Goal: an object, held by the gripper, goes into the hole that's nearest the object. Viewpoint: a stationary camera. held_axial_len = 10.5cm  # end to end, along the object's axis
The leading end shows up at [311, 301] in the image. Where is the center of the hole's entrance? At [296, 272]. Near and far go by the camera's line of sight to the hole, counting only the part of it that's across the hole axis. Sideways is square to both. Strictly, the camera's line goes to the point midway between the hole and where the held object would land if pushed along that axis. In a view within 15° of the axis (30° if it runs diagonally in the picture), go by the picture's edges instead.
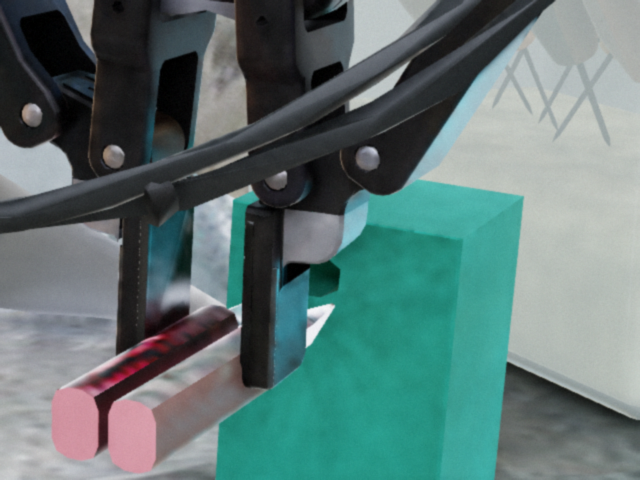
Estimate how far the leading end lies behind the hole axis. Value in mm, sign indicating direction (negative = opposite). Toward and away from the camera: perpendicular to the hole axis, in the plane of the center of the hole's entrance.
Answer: -1.2
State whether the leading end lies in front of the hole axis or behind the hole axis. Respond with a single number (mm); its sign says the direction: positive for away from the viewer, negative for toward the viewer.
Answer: -1.2
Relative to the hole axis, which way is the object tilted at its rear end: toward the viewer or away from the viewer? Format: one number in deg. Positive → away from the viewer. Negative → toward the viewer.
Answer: -1
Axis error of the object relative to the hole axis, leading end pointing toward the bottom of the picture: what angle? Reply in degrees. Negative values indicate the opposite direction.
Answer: 0
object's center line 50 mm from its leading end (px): [222, 356]
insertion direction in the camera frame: [0.37, -0.21, 0.90]
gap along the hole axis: 3.4 mm
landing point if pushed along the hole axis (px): [317, 298]
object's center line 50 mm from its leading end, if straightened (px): [222, 359]
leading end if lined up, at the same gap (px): [290, 275]
